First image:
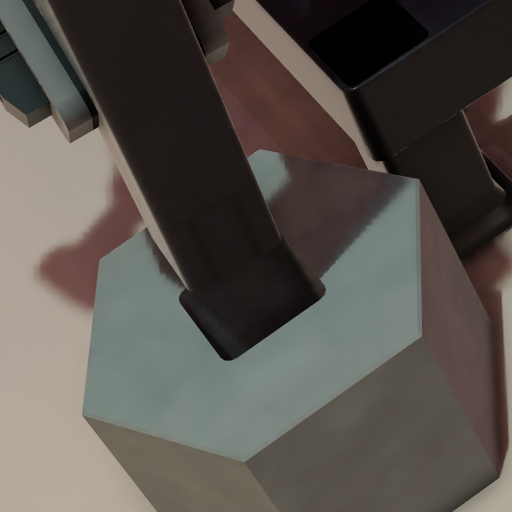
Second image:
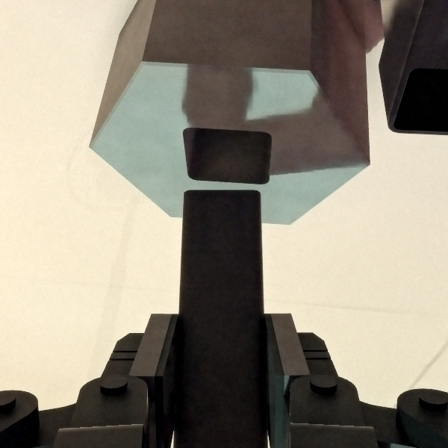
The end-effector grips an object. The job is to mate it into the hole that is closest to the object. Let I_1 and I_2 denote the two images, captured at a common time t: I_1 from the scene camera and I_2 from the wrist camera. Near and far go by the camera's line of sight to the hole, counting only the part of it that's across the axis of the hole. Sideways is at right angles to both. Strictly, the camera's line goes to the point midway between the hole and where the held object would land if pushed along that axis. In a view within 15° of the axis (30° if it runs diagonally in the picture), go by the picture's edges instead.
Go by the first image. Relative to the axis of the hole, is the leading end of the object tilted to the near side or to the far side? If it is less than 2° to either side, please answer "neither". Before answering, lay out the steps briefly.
If it were straight, the object would be seen about 48° from end-on
It's seen about 45° from end-on
Its back end leans 48 - 45 = 3° to the near side, so its leading end points to the far side
=> Far side

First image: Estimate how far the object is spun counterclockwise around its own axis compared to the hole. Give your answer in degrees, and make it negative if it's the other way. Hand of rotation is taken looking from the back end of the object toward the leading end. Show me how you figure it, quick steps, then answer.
Across its leading end, its midline runs from (170, 265) to (262, 212)
Matched to the hole, that would run from (171, 265) to (261, 211)
So it's rolled about 1° clockwise
=> -1

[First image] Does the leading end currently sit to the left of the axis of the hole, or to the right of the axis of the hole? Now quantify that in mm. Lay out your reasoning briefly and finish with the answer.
Leading end at (216, 238), hole at (251, 294)
Gap along the axis ≈ 18.3 mm
Pushed straight in, it lands at (251, 294)
Its miss has a component of 0.3 px right
Scale that way ≈ 4.83 px/mm
Offset = 0.3 / 4.83 = 0.1 mm
=> 0.1 mm right

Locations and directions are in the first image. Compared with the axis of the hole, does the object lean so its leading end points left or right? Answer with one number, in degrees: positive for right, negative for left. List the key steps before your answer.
Leading end at (216, 238)
50 mm back along its center line: (136, 64)
If it were straight, that would be at (108, 66)
The difference has a component of 25.3 px right
At about 5.45 px/mm, that's 25.3 / 5.45 = 4.6 mm
Its back end leans asin(4.6 / 50) = 5° that way, so its leading end points left
=> -5
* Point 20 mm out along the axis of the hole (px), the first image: (212, 233)
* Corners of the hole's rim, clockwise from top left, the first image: (174, 296), (275, 226), (330, 292), (226, 365)
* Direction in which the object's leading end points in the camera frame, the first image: [0.22, 0.61, 0.76]
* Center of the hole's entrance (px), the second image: (227, 157)
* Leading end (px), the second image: (222, 208)
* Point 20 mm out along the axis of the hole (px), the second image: (221, 213)
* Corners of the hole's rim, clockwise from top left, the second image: (181, 126), (272, 132), (269, 184), (188, 179)
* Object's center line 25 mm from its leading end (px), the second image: (221, 290)
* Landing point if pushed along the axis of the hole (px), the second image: (228, 157)
